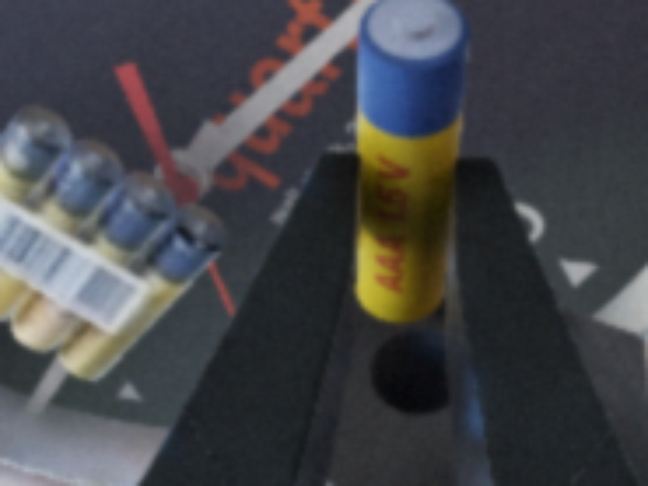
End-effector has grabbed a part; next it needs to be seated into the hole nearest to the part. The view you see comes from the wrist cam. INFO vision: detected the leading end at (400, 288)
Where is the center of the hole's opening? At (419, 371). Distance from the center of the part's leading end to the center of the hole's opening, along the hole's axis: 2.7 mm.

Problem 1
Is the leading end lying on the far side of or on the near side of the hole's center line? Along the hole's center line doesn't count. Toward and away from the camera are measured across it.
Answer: Far side
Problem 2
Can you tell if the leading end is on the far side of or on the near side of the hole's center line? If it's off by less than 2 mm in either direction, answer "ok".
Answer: Far side
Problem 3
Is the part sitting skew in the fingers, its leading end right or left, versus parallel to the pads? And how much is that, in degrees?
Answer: 0.0°
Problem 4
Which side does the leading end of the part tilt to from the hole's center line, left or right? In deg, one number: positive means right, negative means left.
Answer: -4.4
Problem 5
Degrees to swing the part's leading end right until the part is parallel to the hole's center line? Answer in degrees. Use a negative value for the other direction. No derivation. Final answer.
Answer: 4.4
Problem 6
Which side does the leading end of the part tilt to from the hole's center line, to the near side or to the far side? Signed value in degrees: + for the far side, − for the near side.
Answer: -3.5
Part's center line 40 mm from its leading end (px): (413, 49)
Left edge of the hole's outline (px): (370, 374)
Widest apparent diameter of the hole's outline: 97 px
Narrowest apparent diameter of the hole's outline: 84 px
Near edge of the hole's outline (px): (422, 414)
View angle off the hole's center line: 26.8°
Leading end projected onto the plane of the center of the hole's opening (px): (401, 300)
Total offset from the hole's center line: 0.98 cm
